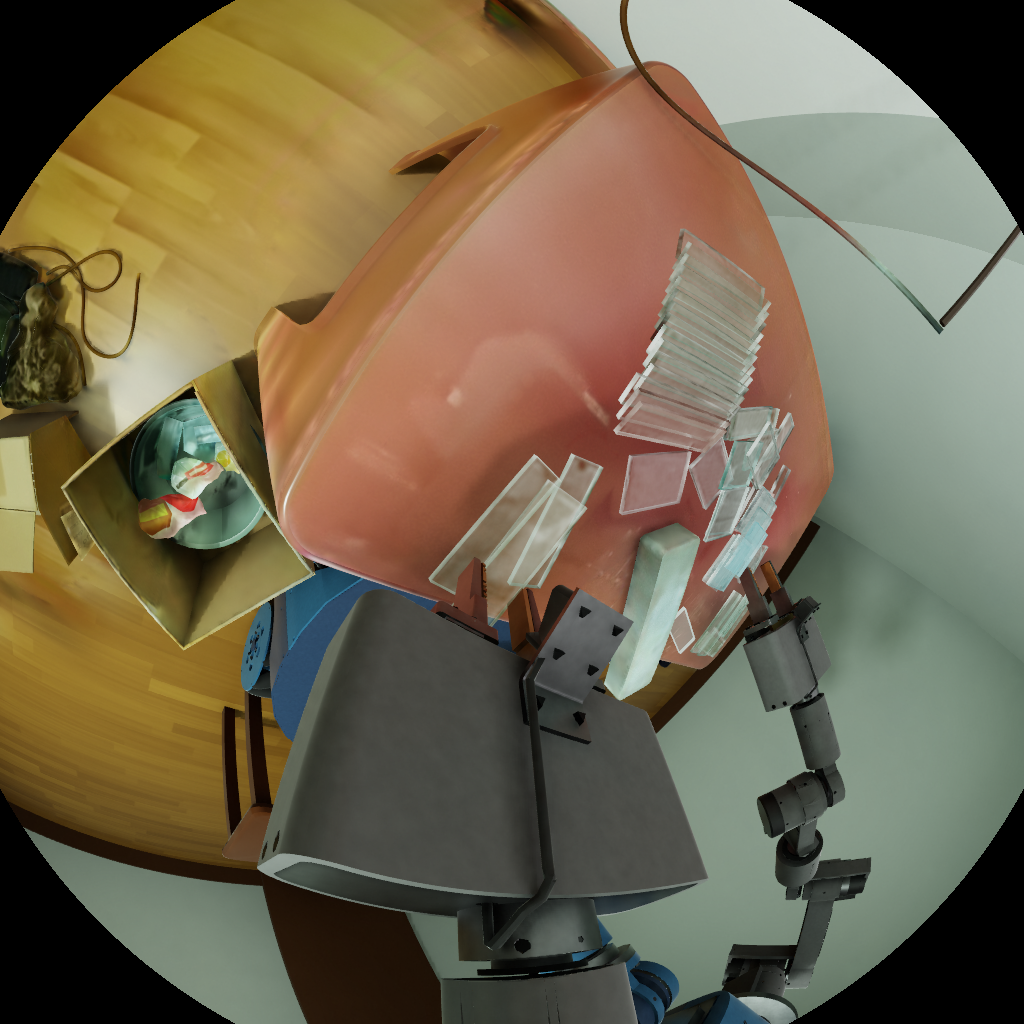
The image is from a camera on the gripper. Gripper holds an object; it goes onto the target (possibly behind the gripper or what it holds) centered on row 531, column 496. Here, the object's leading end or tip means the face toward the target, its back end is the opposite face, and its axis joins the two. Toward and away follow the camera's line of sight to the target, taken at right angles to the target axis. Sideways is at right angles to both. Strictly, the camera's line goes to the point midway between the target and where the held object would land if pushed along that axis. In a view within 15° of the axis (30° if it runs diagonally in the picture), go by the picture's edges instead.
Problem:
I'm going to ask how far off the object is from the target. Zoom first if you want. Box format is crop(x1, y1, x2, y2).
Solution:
crop(380, 390, 660, 670)
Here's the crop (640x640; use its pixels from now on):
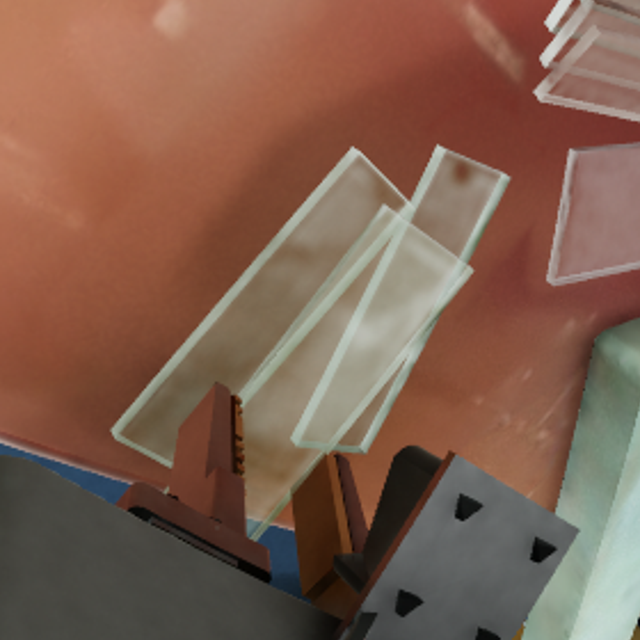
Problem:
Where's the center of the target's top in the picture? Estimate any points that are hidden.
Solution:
[267, 322]
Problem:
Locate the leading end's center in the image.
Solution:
[305, 392]
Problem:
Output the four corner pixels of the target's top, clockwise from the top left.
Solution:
[360, 150], [417, 208], [185, 475], [113, 438]
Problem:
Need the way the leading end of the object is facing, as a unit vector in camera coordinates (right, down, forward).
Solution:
[-0.16, -0.33, 0.93]
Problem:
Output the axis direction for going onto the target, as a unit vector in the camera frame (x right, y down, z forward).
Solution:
[-0.45, -0.45, 0.77]
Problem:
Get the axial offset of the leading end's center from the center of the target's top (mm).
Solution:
20.2 mm
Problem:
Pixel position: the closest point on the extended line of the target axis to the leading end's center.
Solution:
[304, 364]
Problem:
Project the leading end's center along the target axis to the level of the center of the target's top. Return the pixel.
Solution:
[268, 348]
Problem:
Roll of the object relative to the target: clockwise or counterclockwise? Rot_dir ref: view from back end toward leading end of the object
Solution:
Counterclockwise
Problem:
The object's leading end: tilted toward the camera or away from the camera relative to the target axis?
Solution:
Away
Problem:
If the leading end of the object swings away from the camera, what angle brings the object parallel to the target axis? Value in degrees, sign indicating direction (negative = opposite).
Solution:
-18.4
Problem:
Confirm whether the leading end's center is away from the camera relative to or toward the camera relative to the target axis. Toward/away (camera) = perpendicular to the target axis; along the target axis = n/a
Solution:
Away
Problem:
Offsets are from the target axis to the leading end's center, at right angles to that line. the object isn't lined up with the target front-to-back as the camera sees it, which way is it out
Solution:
back, away from the camera
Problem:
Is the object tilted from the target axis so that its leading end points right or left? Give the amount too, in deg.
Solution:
Right, 8.9°
